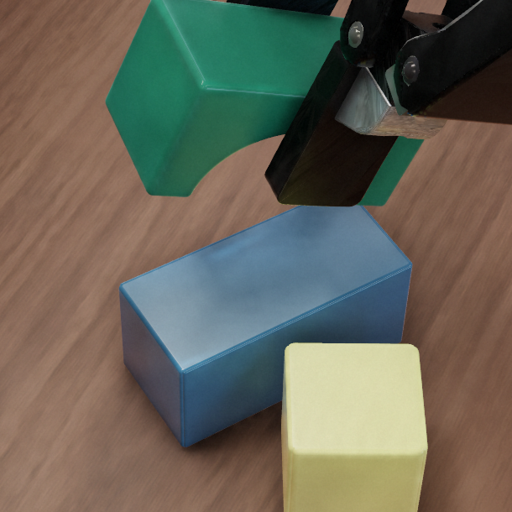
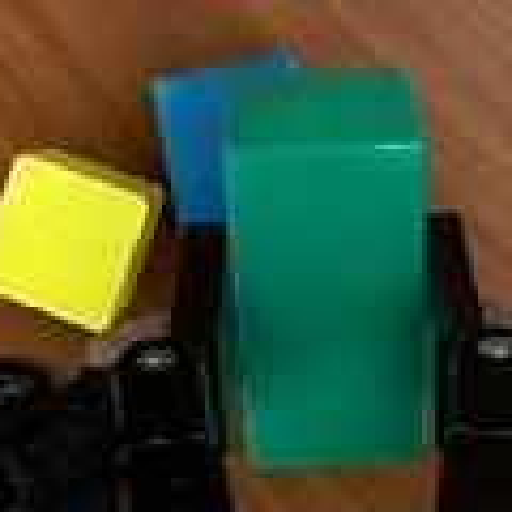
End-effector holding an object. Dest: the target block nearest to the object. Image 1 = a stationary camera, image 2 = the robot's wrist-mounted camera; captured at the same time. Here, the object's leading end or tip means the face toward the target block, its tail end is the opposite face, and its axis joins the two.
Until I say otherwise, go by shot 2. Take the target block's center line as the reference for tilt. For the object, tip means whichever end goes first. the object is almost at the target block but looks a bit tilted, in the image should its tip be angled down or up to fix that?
its tip should be angled down.
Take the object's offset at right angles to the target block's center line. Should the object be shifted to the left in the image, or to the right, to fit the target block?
It should be shifted to the left.
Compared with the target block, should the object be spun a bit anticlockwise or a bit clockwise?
anticlockwise
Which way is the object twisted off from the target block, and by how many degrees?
Clockwise, 10°
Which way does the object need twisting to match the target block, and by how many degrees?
Counterclockwise, 10°
